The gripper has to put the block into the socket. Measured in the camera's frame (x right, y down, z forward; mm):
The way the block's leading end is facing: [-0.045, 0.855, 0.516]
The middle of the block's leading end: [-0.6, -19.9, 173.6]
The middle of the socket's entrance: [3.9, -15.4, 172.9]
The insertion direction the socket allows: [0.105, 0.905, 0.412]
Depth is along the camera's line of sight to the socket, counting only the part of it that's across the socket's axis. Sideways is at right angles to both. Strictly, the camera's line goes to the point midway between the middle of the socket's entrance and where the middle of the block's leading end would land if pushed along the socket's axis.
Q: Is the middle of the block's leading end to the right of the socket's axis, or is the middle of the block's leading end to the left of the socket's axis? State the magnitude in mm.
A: 4.0 mm left
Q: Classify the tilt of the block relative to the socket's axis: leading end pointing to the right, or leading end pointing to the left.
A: Left
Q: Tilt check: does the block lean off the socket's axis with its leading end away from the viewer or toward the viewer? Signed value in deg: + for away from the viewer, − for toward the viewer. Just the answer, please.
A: +7
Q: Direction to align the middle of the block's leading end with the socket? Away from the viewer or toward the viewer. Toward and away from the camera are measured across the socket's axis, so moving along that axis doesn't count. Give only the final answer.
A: Toward
